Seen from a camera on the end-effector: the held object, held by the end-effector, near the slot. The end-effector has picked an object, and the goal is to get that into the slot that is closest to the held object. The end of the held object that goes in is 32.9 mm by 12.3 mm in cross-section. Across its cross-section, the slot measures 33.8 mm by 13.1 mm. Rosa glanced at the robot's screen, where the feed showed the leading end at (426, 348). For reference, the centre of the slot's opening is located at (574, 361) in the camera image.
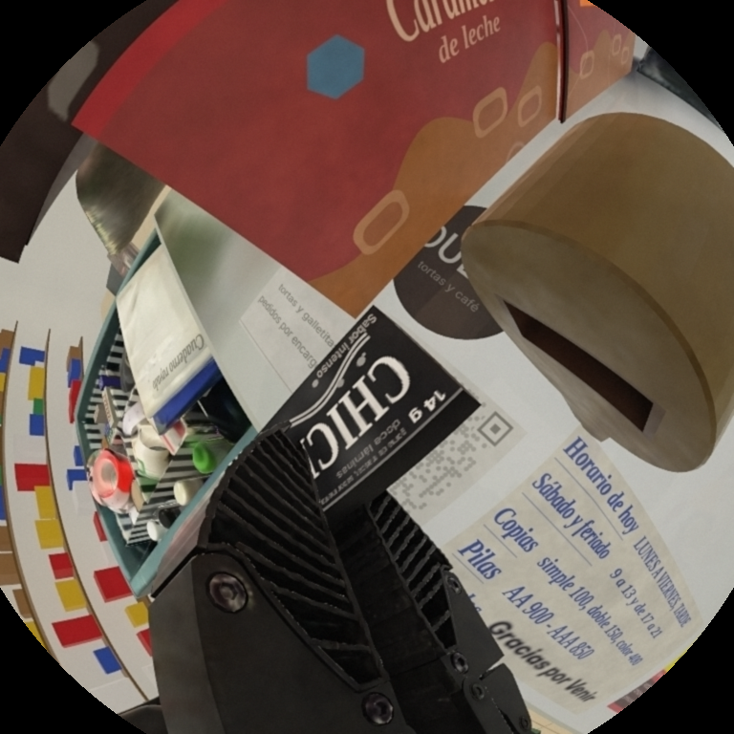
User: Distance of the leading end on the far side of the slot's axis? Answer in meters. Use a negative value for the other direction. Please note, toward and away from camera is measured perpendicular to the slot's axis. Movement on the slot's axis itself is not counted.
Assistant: +0.0141

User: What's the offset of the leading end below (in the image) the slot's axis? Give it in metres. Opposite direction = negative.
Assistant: -0.0233

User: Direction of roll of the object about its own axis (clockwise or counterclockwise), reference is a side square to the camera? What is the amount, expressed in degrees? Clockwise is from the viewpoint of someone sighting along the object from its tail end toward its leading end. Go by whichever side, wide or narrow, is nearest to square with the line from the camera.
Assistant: Counterclockwise, 36°

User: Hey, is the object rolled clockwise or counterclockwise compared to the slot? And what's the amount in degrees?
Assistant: Clockwise, 11°

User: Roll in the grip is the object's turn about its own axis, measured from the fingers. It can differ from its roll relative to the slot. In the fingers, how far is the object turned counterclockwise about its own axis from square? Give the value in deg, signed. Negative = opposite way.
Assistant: -13

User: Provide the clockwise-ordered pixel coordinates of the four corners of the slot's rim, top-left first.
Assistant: (502, 299), (653, 403), (642, 432), (522, 336)

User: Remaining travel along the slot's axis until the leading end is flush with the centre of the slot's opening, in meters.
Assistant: 0.0174 m

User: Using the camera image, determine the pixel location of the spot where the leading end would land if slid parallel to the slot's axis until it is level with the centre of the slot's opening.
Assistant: (478, 293)
